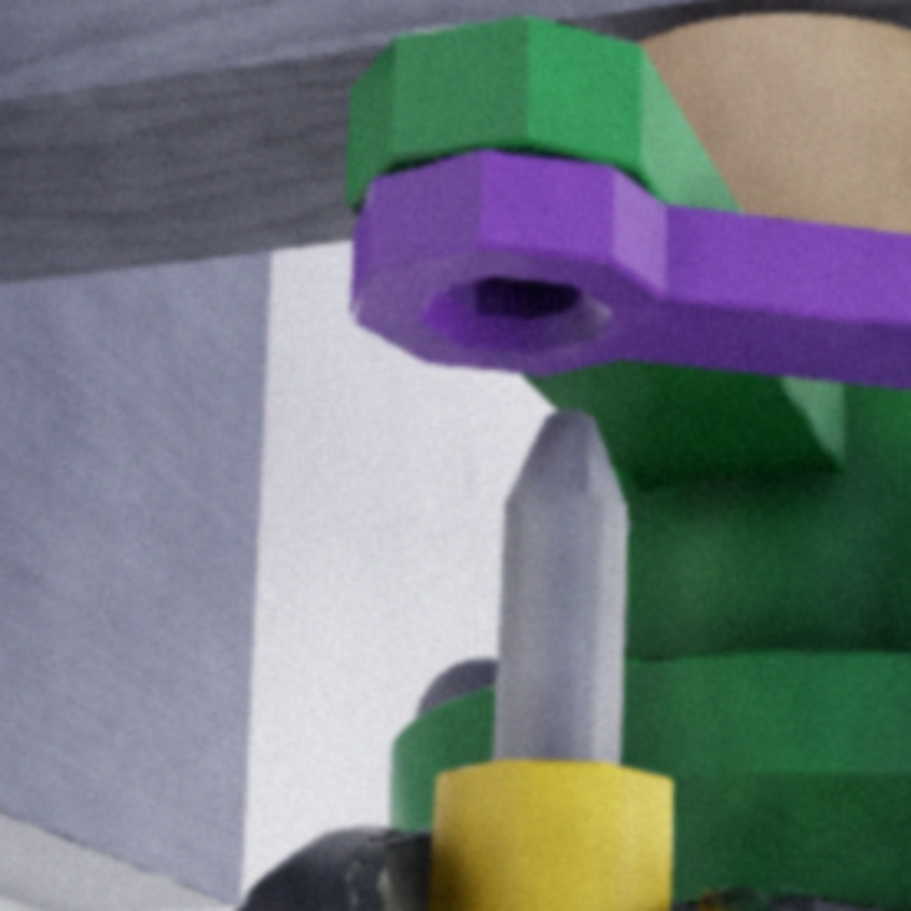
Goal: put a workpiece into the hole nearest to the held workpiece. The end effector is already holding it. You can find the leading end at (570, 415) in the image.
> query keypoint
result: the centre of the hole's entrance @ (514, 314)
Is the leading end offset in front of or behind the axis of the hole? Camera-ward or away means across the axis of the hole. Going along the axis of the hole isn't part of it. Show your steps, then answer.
Leading end at (570, 415), hole at (514, 314)
Gap along the axis ≈ 5.4 mm
Pushed straight in, it lands at (571, 329)
Its miss has a component of 13.3 px away from the viewer
Scale that way ≈ 6.5 px/mm
Offset = 13.3 / 6.5 = 2.0 mm
=> behind
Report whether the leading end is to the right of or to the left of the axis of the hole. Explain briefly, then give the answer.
Leading end at (570, 415), hole at (514, 314)
Gap along the axis ≈ 5.4 mm
Pushed straight in, it lands at (571, 329)
Its miss has a component of 57.4 px to the right
Scale that way ≈ 17.21 px/mm
Offset = 57.4 / 17.21 = 3.3 mm
=> right
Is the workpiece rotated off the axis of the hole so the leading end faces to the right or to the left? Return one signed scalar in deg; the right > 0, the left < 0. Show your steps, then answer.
Leading end at (570, 415)
20 mm back along its center line: (557, 750)
If it were straight, that would be at (564, 750)
The difference has a component of 6.7 px to the left
At about 17.84 px/mm, that's 6.7 / 17.84 = 0.4 mm
Its tail end leans asin(0.4 / 20) = 1° that way, so its leading end points to the right
=> +1
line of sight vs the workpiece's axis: 70 deg
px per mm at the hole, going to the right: 17.4
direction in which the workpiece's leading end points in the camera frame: [0.01, -0.96, 0.27]
